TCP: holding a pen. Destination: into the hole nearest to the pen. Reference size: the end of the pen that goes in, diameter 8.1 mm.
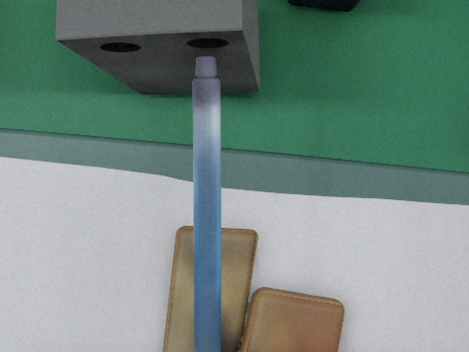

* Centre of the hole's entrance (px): (207, 43)
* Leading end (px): (206, 57)
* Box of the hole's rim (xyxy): [186, 38, 228, 48]
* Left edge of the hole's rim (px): (186, 43)
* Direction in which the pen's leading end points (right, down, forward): [-0.01, -1.00, 0.00]
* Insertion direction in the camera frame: [0.00, -1.00, 0.06]
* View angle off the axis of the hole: 76°
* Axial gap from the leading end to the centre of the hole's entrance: 4.3 mm
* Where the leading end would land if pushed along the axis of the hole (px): (205, 43)
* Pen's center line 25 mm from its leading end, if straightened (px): (206, 143)

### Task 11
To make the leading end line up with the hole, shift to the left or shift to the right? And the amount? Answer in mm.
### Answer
0.5 mm right

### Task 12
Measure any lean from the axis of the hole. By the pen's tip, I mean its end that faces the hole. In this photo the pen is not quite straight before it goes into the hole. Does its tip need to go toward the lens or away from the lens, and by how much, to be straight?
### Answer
Away from the lens, 3°

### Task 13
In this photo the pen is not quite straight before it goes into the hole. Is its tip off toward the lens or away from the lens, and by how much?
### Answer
Toward the lens, 3°
